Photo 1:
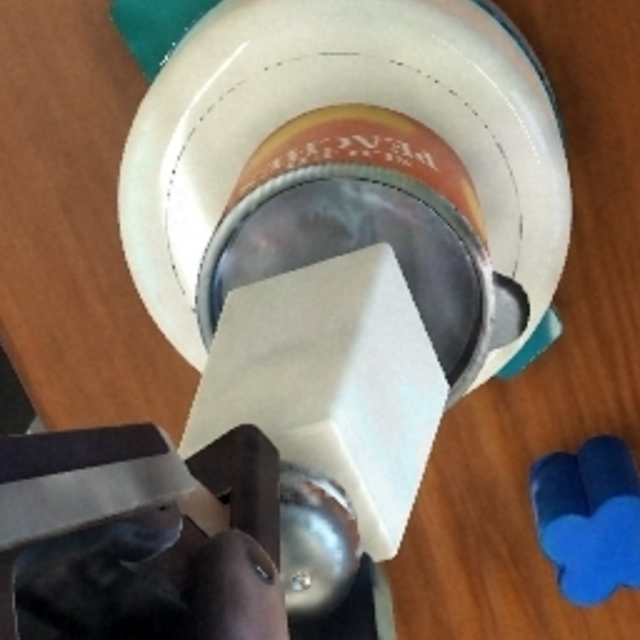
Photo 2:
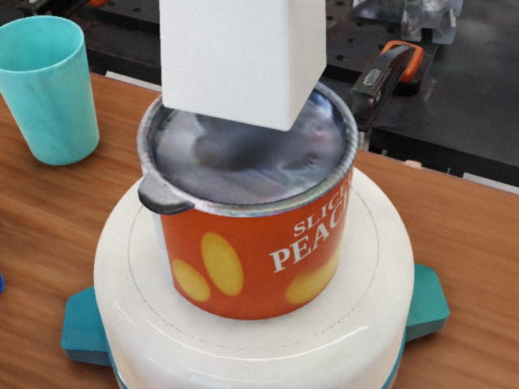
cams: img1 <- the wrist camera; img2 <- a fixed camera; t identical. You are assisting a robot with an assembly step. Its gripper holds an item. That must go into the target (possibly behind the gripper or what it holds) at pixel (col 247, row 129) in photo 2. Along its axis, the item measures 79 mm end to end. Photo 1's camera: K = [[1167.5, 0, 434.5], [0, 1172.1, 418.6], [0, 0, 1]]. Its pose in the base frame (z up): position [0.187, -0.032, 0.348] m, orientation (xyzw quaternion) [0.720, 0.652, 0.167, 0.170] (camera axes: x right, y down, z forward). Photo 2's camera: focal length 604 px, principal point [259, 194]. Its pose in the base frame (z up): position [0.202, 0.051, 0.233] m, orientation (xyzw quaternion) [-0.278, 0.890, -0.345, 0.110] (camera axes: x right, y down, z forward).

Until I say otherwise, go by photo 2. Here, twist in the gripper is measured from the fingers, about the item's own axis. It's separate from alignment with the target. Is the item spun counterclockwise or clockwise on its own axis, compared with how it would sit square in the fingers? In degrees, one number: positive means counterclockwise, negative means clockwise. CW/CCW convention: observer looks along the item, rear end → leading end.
-14

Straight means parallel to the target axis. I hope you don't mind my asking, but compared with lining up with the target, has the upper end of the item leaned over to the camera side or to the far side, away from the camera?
Far side

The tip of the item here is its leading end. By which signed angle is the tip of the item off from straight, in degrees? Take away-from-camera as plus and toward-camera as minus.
-7°

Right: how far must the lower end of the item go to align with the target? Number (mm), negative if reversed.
-0.4
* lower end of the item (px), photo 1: [341, 340]
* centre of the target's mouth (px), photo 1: [347, 311]
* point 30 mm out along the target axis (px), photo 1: [339, 372]
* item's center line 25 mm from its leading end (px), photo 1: [322, 404]
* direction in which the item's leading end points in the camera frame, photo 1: [0.07, -0.53, 0.85]
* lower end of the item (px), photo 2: [248, 87]
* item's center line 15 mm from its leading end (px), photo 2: [246, 36]
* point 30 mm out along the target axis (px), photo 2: [245, 41]
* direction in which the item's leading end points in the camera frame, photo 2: [0.01, 0.76, 0.65]
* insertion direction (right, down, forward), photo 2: [0.01, 0.67, 0.74]
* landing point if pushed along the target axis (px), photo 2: [249, 129]
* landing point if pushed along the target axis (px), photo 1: [344, 311]

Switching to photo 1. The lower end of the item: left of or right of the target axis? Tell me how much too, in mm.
0.5 mm left
